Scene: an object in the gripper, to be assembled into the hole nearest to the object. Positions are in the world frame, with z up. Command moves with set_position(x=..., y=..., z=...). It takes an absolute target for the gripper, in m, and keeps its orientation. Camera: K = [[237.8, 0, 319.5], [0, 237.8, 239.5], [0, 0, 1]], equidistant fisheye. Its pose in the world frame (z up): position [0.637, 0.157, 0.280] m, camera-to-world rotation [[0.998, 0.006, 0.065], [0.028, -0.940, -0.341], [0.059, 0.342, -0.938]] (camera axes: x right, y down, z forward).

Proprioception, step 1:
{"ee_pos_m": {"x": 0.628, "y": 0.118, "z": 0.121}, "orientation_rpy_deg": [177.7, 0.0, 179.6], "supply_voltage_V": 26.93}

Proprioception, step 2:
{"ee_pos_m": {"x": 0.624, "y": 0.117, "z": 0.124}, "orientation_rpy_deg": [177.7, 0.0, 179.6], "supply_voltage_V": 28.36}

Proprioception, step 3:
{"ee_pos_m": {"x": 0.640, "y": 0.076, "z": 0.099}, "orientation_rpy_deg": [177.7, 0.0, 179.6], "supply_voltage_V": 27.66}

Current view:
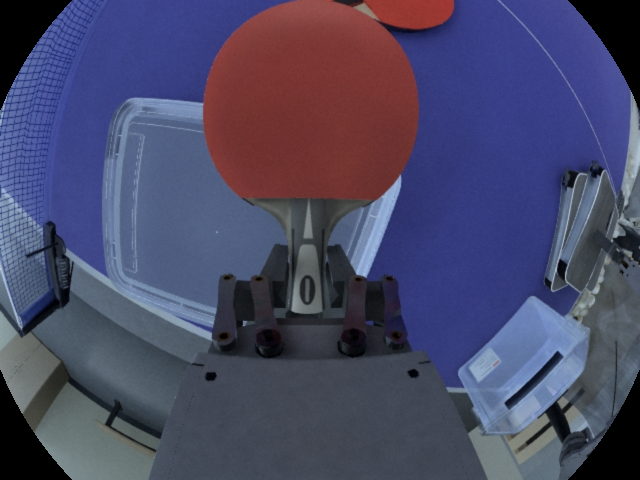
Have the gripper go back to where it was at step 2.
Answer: set_position(x=0.624, y=0.117, z=0.124)
